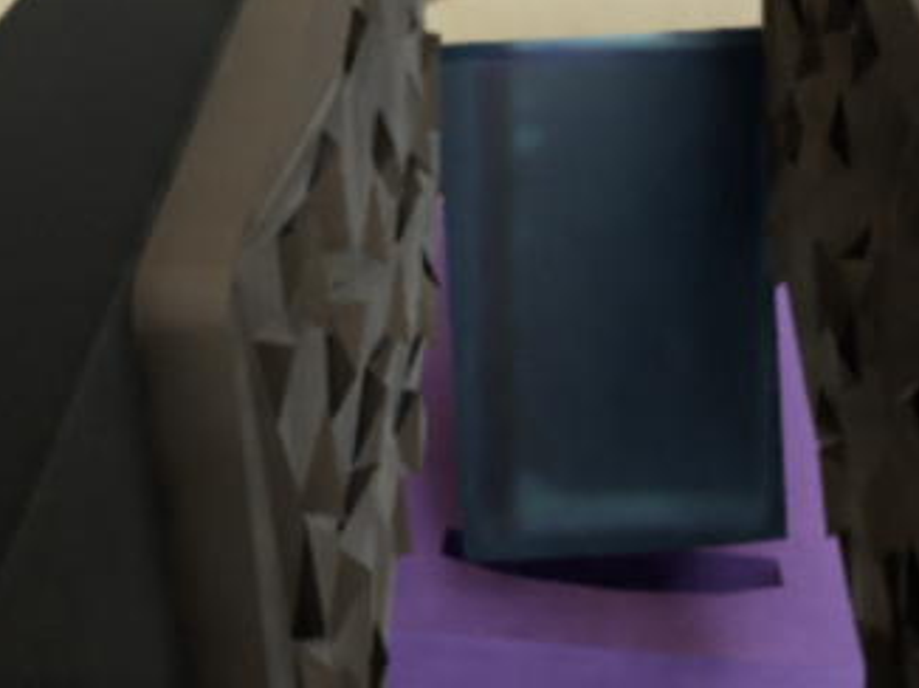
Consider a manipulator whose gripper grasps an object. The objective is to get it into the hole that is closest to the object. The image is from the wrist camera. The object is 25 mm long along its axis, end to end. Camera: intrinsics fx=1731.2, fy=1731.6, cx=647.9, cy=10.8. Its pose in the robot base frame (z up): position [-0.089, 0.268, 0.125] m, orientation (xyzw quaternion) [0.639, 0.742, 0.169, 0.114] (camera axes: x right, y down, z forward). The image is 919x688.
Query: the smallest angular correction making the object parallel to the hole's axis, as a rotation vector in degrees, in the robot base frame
[0, 20, -11]
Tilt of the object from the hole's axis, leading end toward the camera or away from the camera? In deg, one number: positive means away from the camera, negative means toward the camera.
-18
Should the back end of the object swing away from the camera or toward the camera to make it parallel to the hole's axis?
Toward
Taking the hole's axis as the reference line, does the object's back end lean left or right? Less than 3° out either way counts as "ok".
Left
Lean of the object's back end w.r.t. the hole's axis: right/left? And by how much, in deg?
14° left
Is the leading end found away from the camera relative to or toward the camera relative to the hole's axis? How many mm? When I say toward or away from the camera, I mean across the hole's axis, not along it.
5 mm toward
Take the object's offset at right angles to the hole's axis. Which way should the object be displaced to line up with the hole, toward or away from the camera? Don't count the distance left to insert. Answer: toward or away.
away
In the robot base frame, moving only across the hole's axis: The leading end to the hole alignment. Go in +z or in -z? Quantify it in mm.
5 mm -z
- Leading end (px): [626, 549]
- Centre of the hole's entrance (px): [614, 566]
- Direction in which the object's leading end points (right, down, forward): [0.05, 1.00, 0.06]
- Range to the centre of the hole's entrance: 9.4 cm
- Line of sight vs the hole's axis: 50°
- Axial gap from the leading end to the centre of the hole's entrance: 5 mm
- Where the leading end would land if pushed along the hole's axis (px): [610, 632]
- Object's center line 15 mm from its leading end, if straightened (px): [677, 284]
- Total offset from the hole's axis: 5 mm
